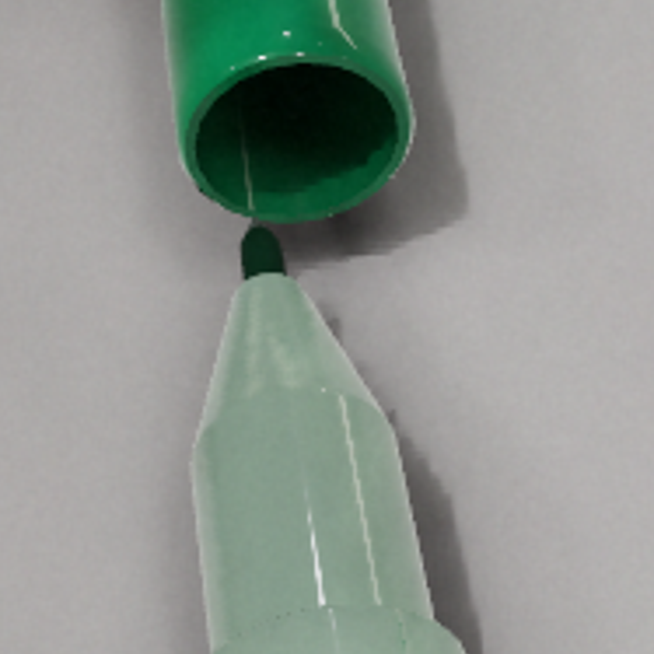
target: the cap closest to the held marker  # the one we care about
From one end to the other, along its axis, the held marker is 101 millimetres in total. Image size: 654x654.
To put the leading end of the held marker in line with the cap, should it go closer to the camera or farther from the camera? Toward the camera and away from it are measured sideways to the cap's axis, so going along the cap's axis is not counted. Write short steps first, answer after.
Leading end at (254, 214), cap at (296, 141)
Gap along the axis ≈ 2.5 mm
Pushed straight in, it lands at (248, 175)
Its miss has a component of 24.9 px farther from the camera
Scale that way ≈ 16.51 px/mm
Offset = 24.9 / 16.51 = 1.5 mm
So: Closer
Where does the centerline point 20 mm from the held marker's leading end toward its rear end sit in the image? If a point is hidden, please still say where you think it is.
(313, 578)
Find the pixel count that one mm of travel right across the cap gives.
22.8
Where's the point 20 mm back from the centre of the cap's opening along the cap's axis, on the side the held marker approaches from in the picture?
(360, 501)
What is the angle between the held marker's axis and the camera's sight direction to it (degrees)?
44°
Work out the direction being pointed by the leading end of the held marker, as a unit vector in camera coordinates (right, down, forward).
[-0.13, -0.79, 0.60]
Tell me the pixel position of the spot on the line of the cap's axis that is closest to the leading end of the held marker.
(303, 181)
